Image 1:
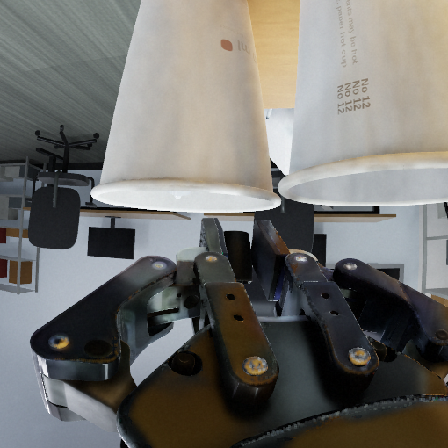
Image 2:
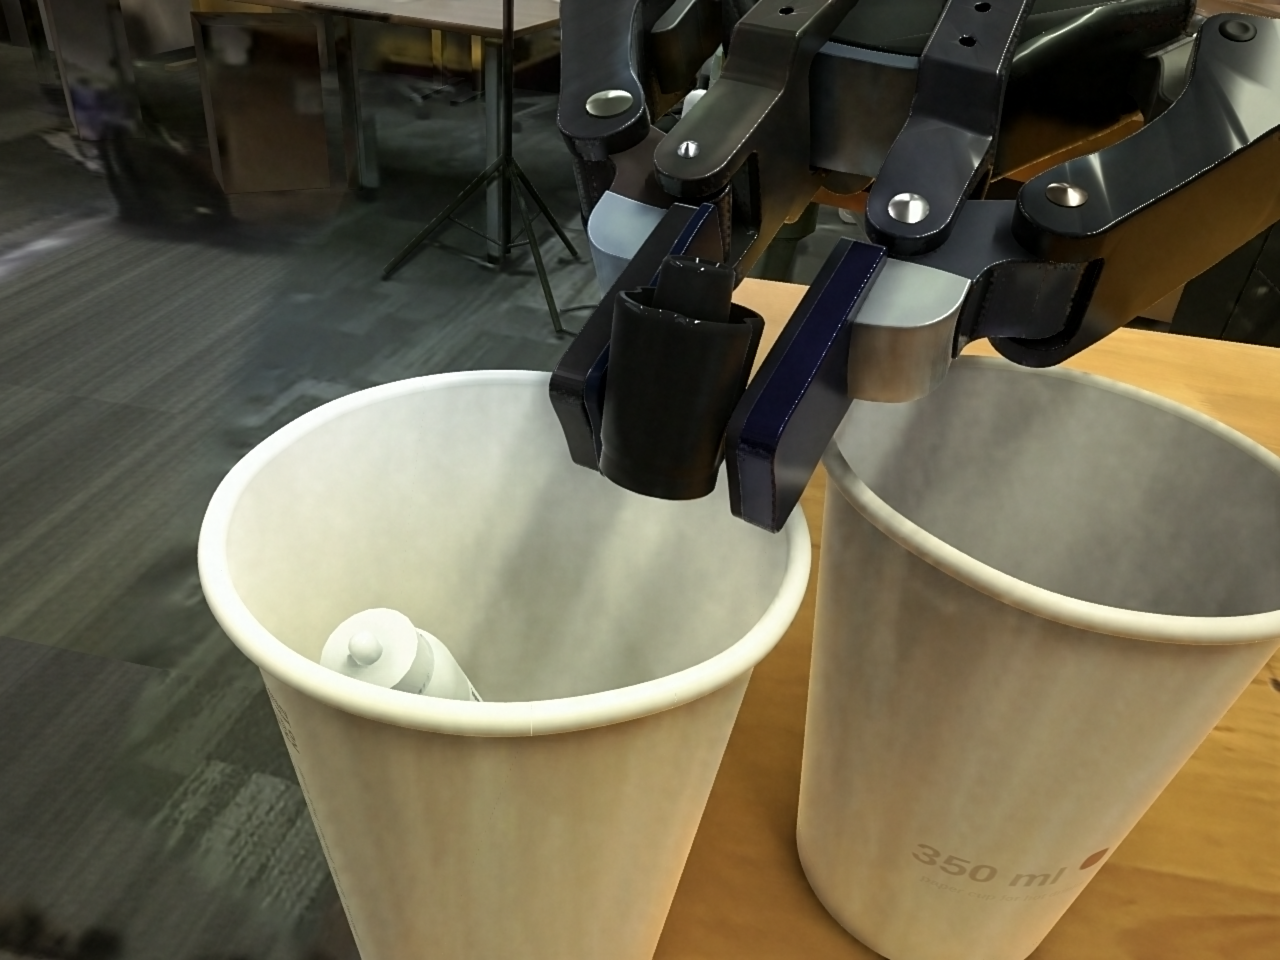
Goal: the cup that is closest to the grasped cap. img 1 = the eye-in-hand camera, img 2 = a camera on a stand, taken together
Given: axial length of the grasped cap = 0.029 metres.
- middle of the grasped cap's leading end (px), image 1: (233, 234)
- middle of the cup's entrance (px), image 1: (186, 203)
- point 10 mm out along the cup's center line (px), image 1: (185, 224)
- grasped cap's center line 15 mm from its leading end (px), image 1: (233, 264)
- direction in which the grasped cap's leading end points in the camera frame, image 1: [0.03, -0.94, 0.35]
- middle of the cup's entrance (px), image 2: (519, 498)
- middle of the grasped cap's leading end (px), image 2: (656, 477)
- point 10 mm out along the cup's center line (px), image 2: (520, 440)
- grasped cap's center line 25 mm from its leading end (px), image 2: (694, 291)
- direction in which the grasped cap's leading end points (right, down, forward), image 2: [-0.18, 0.91, 0.36]
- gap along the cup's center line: 13.3 mm
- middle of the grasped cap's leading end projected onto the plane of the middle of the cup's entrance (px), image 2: (648, 557)
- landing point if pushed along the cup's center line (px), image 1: (233, 206)
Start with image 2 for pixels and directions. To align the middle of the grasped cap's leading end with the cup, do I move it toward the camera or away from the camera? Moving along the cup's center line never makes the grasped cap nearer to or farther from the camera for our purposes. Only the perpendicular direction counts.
away
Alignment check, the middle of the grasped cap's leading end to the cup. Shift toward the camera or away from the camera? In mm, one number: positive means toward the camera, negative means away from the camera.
-13.3
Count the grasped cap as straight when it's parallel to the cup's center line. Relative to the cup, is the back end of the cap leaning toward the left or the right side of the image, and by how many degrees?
Toward the right side, 6 degrees
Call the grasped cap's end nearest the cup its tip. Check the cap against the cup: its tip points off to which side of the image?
Left
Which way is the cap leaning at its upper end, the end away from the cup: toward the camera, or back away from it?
Back away from it
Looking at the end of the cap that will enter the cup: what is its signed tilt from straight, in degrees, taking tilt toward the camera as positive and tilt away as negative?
10°
